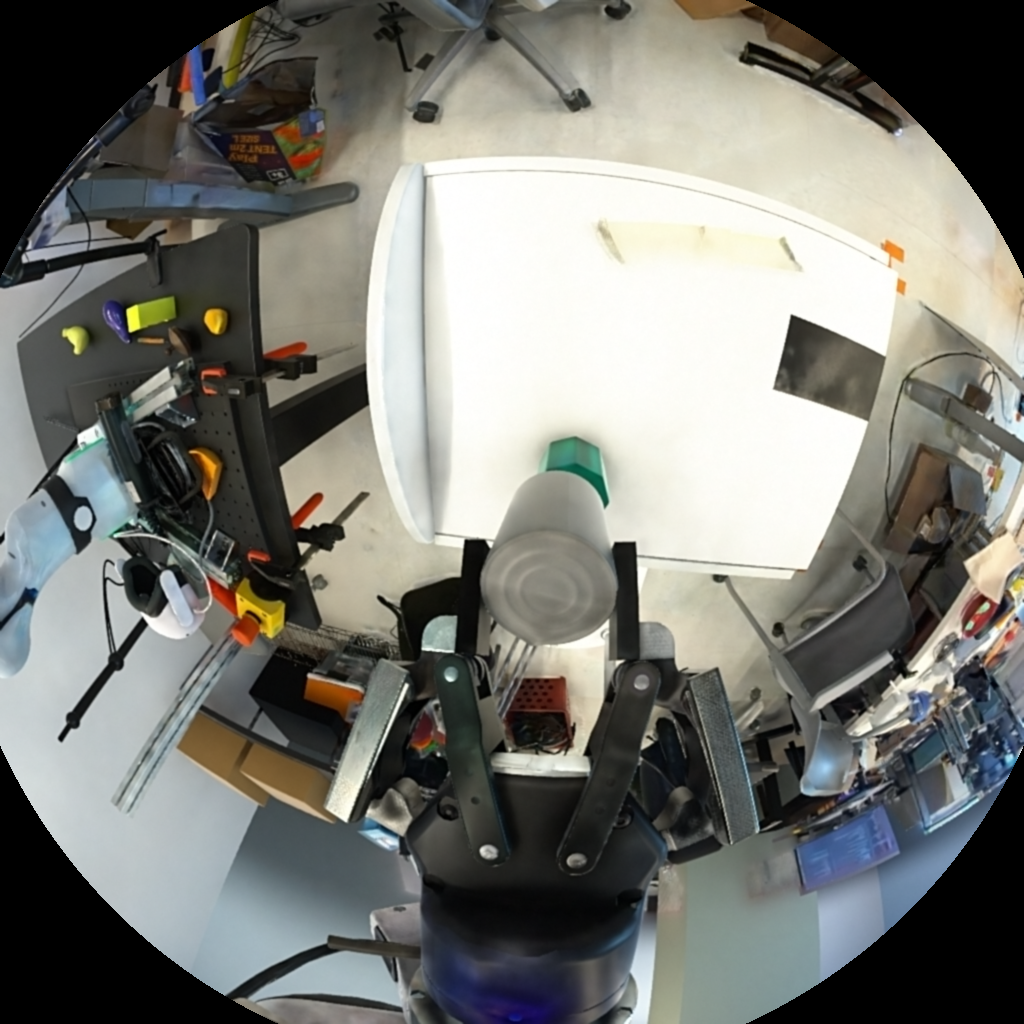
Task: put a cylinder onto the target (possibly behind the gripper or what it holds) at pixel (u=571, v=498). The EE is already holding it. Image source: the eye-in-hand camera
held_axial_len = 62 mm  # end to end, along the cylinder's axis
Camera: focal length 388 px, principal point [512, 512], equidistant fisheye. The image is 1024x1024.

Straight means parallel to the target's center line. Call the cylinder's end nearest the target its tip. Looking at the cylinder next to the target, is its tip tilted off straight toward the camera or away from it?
Its tip is tilted off away from the camera.

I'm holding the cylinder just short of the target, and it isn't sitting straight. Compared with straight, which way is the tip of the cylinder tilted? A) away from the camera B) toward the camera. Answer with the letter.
A

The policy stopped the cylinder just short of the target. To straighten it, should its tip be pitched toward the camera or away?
Its tip should be pitched toward the camera.

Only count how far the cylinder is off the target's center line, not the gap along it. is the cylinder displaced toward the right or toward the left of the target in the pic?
toward the left

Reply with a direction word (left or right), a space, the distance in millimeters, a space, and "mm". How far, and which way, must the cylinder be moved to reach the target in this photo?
right 6.6 mm

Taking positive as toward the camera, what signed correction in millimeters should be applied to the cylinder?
-8.3 mm
